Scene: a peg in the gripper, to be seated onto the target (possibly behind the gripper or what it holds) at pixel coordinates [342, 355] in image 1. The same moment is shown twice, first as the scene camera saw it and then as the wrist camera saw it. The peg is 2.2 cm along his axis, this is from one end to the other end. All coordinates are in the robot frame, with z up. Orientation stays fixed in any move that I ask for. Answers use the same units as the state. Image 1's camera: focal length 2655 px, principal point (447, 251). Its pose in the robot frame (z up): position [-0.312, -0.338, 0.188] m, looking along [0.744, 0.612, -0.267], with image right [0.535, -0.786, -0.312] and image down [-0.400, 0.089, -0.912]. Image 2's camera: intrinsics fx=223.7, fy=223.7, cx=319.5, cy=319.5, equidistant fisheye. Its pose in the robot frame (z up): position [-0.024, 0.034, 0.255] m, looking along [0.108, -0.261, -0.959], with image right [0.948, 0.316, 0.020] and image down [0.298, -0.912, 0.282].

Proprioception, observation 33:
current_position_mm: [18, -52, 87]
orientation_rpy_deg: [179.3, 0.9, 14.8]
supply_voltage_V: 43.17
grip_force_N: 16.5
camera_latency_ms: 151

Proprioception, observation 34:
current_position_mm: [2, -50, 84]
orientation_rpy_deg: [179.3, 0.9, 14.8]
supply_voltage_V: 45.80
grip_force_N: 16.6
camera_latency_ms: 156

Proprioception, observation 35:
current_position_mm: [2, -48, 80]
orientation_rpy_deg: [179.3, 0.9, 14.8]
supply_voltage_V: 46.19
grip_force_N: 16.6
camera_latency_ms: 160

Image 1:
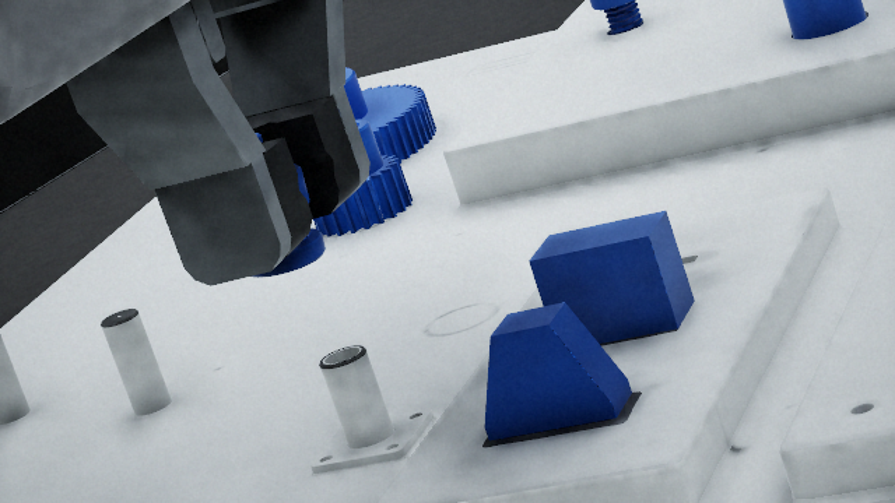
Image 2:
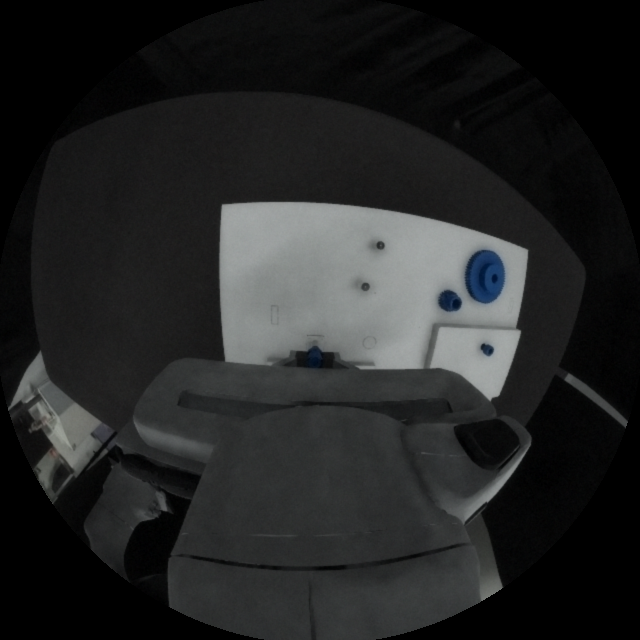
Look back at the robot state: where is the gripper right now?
[2, -48, 80]
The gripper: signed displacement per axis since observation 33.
[-16, 4, -7]
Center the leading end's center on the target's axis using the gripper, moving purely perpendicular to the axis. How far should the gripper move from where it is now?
[2, -4, 0]
